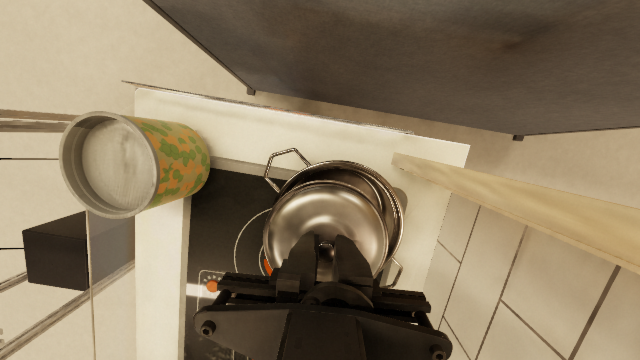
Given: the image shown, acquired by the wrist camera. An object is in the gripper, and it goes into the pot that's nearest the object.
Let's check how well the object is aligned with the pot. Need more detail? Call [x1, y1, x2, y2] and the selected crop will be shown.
[230, 80, 510, 360]
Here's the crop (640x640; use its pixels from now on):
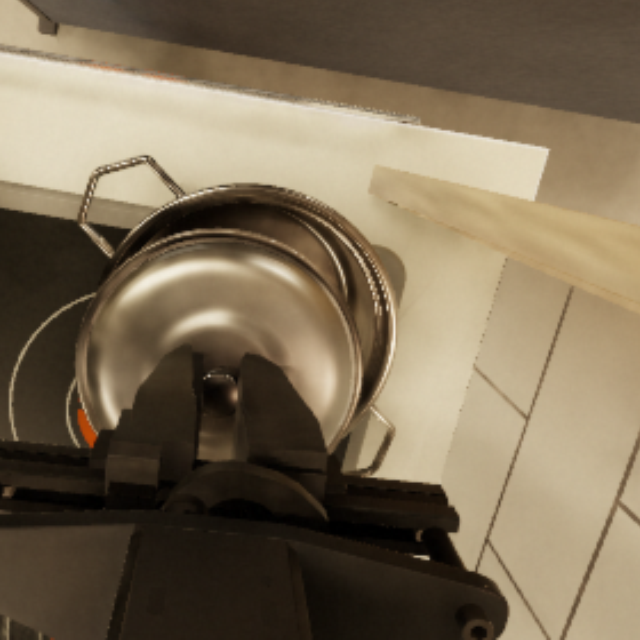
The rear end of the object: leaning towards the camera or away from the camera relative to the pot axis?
Towards
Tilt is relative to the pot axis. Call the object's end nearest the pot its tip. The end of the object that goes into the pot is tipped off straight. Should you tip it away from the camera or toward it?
toward
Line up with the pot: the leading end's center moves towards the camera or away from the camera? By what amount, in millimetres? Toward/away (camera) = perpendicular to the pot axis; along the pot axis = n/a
Towards, 8.0 mm
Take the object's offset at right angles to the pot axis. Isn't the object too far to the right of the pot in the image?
No
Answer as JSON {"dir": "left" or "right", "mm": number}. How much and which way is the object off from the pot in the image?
{"dir": "left", "mm": 8.9}
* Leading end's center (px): [218, 369]
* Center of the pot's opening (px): [243, 336]
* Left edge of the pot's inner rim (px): [101, 344]
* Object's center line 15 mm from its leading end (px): [217, 391]
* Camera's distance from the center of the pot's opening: 16.7 cm
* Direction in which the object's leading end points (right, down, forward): [0.03, -0.14, 0.99]
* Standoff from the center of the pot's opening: 5.8 mm
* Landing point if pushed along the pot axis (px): [218, 361]
